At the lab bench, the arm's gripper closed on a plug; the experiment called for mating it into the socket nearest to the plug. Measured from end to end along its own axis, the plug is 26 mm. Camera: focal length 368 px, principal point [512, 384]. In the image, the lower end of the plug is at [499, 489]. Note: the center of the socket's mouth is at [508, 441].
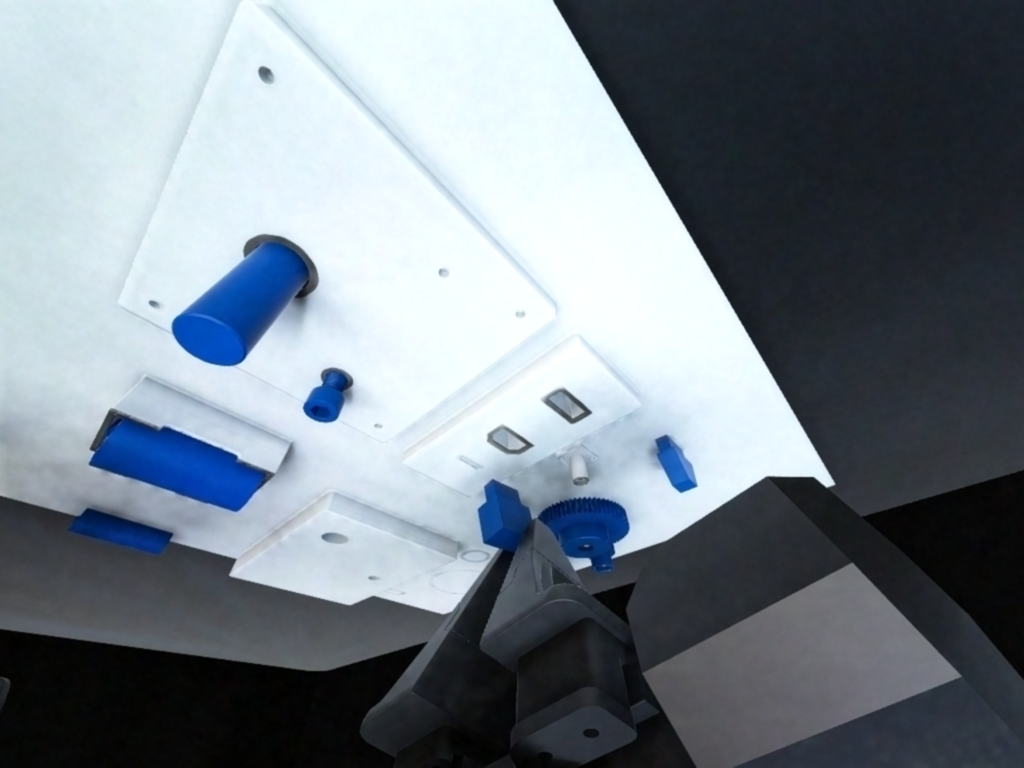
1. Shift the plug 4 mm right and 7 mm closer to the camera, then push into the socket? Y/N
No. Swing the plug's back end 11° left and 7° farther from the camera, pivoting on its leading end. Then make that move, and slide it straight in.
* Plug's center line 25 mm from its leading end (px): [510, 538]
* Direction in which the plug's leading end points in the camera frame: [-0.21, -0.58, 0.78]
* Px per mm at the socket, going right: 2.0
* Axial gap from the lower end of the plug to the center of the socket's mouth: 22 mm
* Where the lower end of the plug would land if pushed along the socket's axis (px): [500, 450]
